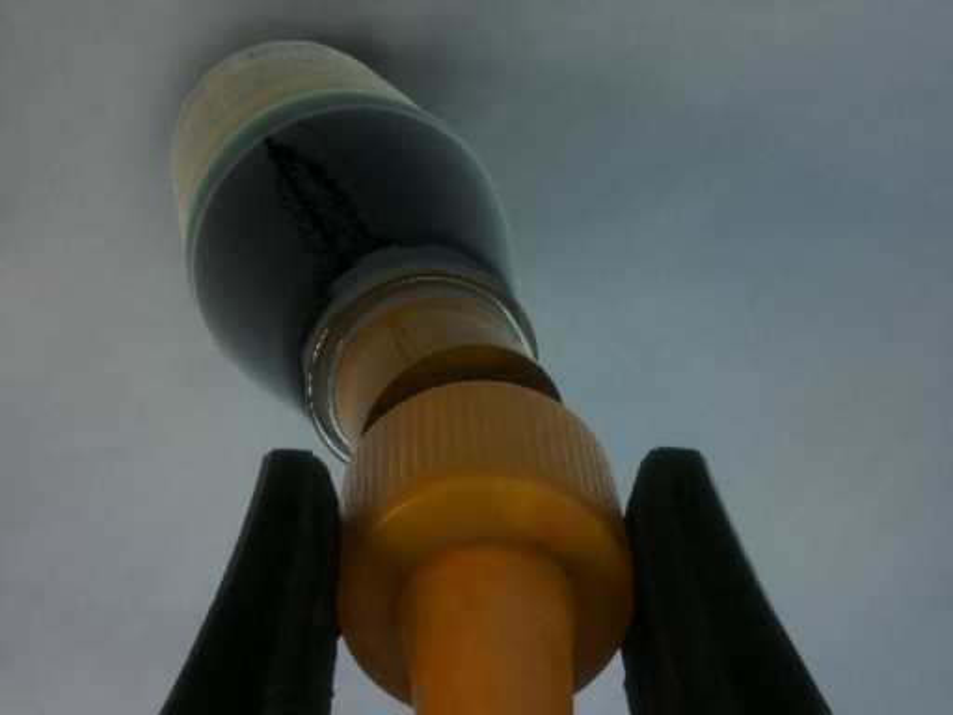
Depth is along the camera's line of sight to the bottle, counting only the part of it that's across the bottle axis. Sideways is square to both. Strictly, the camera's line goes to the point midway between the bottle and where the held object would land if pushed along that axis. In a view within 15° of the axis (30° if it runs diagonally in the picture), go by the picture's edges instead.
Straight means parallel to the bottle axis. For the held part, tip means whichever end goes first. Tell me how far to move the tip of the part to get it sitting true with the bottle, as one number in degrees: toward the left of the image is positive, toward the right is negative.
12.7°
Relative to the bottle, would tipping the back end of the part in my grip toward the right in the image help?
Yes
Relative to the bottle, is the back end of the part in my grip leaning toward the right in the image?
No
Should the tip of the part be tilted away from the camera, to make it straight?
No
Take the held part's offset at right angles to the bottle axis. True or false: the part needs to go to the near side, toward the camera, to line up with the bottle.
True
